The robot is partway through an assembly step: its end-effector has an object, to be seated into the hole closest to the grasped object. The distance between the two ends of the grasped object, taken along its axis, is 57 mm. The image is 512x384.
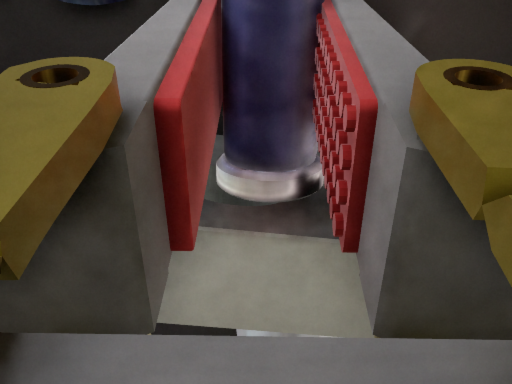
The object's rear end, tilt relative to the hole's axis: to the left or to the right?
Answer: Left
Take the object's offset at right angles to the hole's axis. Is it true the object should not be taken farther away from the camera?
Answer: No
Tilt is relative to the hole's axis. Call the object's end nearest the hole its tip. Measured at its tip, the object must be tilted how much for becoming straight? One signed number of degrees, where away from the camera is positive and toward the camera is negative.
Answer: -3°
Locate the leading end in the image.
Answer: (269, 183)
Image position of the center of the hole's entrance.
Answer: (235, 183)
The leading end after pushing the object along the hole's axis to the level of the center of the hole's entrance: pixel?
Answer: (266, 207)
